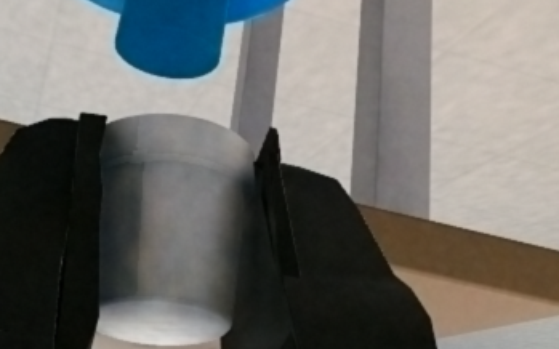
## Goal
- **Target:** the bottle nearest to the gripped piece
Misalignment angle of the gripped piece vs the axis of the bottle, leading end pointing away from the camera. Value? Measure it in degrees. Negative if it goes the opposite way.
+9

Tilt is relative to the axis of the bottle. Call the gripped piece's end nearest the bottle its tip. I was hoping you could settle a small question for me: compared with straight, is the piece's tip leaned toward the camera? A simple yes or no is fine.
No

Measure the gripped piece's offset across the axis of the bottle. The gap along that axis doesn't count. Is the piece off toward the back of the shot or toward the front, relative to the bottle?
Toward the back

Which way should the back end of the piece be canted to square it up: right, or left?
It should be canted left.
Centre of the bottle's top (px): (166, 55)
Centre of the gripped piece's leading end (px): (168, 158)
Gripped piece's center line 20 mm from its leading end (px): (159, 294)
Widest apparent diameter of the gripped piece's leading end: 175 px
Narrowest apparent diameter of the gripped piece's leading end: 85 px
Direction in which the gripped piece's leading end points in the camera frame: [0.05, -0.83, 0.56]
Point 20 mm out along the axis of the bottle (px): (142, 186)
